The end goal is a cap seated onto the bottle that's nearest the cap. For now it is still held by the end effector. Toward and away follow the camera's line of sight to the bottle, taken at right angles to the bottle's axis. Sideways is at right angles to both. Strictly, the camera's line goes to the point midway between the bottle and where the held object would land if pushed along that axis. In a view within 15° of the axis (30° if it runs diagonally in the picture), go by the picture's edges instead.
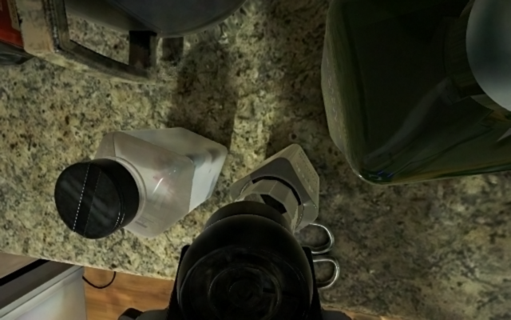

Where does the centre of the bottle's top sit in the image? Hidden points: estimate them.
(259,224)
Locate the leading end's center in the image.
(247,244)
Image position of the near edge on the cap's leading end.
(269,205)
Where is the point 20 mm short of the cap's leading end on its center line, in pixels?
(246,269)
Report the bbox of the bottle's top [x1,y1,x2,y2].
[227, 191, 293, 256]
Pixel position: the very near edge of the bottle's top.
(276,196)
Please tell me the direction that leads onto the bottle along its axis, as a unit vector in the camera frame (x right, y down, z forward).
[0.23, -0.15, 0.96]
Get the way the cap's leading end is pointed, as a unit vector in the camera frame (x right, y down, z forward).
[0.00, -0.23, 0.97]
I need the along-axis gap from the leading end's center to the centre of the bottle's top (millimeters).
26.6
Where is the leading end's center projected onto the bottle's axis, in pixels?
(248,244)
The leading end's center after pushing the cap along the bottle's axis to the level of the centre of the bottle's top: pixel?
(259,224)
